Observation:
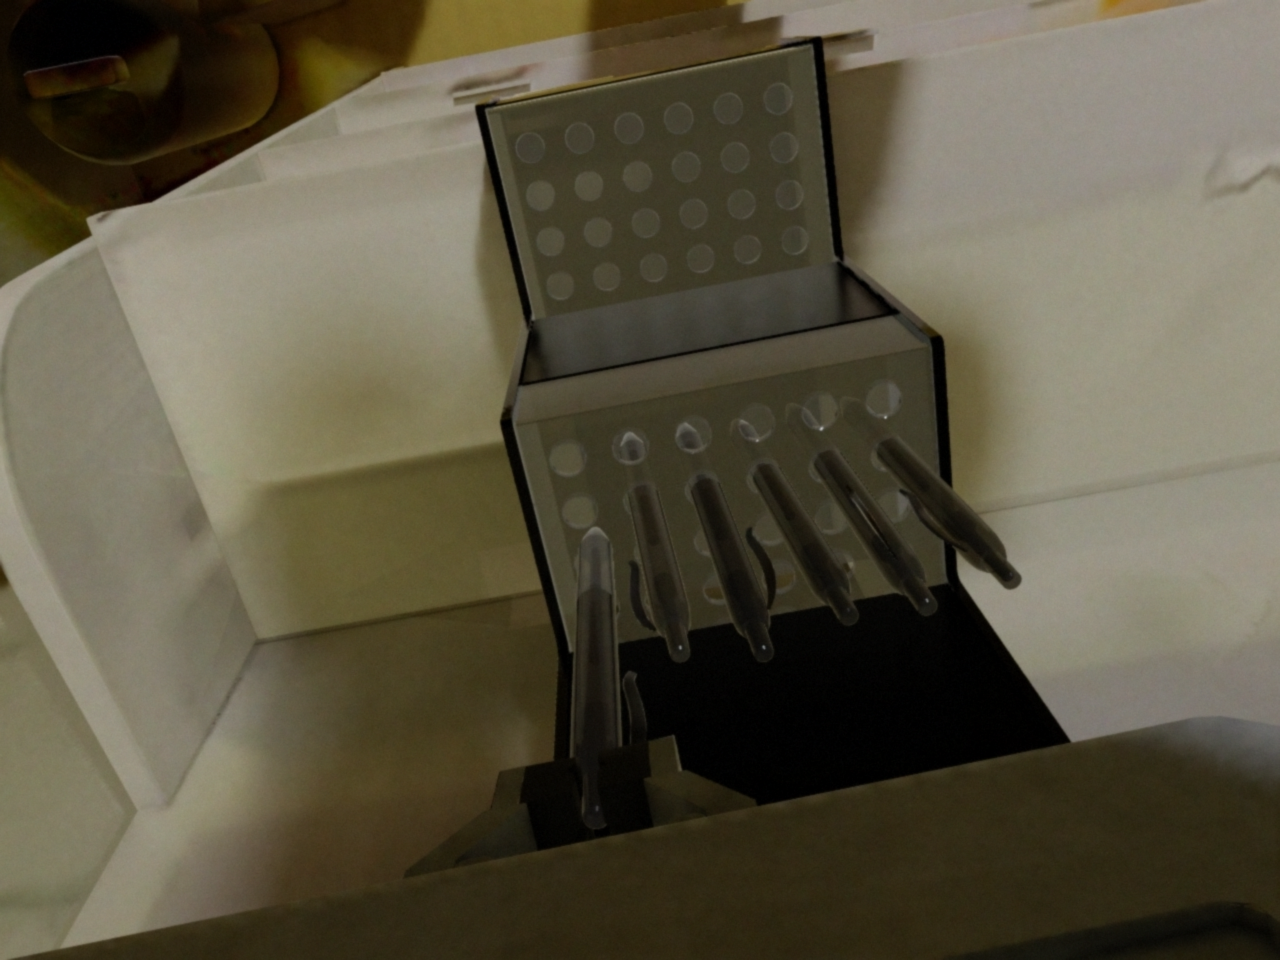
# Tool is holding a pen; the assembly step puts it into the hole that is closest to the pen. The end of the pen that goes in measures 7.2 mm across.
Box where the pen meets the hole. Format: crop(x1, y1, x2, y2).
crop(540, 460, 670, 590)
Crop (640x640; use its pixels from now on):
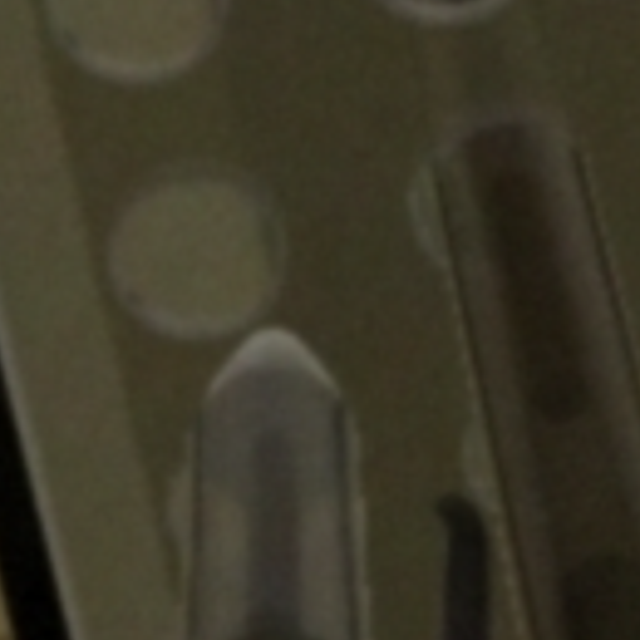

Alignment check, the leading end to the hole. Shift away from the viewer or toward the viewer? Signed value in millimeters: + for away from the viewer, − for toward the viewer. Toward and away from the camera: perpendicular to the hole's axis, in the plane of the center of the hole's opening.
0

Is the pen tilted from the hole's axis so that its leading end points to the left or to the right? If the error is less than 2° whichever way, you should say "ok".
ok

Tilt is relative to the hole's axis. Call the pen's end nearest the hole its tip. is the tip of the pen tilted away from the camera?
yes

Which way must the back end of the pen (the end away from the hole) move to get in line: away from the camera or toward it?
Away from the camera

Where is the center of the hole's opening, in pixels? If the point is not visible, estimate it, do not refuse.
x=198, y=259

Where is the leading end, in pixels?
x=273, y=351

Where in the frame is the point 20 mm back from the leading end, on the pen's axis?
x=273, y=470

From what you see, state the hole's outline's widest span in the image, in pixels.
165

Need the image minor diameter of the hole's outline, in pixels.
145

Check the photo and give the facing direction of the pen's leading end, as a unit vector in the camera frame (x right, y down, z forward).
[-0.04, -0.31, 0.95]

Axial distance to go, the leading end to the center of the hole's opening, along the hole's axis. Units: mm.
14 mm

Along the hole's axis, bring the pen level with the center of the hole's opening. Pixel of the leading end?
x=271, y=256
